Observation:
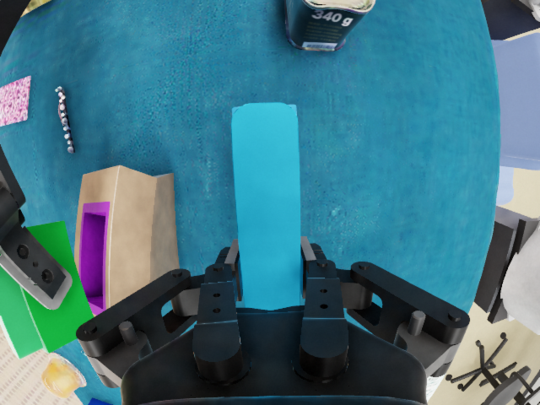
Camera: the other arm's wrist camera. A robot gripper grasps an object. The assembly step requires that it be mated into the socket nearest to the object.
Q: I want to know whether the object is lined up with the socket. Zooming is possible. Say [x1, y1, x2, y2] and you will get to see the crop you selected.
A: [0, 115, 290, 405]
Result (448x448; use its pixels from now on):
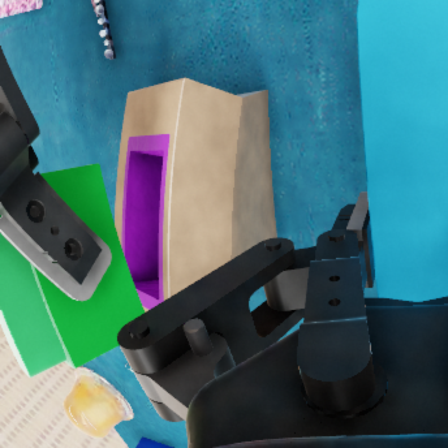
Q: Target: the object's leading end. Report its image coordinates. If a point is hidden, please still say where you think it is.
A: [106, 249]
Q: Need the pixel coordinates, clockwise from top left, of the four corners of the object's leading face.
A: [74, 176], [99, 162], [152, 328], [119, 320]
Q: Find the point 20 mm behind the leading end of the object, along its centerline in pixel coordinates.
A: [63, 264]
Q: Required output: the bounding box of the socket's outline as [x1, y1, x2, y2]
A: [125, 150, 164, 300]
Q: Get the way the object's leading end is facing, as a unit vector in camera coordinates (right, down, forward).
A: [0.32, -0.10, 0.94]
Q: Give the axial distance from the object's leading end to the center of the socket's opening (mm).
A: 29.0 mm
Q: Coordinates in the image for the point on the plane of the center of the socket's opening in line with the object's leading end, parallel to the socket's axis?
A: [165, 248]
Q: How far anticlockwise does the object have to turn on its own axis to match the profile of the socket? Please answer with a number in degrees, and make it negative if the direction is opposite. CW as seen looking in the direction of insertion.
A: -12
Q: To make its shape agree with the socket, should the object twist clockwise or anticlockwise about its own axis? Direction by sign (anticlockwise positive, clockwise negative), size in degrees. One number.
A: -12
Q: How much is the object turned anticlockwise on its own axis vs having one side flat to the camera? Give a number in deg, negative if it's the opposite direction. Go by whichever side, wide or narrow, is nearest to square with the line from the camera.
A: -5
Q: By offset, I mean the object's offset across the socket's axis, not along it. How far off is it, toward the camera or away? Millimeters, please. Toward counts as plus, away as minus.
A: +23.0 mm
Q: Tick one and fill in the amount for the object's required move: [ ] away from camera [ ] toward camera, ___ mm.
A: Away from camera, 23.0 mm
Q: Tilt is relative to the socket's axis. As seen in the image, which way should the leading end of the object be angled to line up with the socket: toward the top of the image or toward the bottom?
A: bottom
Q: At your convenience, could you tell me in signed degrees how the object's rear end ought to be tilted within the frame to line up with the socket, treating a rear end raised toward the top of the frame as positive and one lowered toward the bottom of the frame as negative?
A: +16°
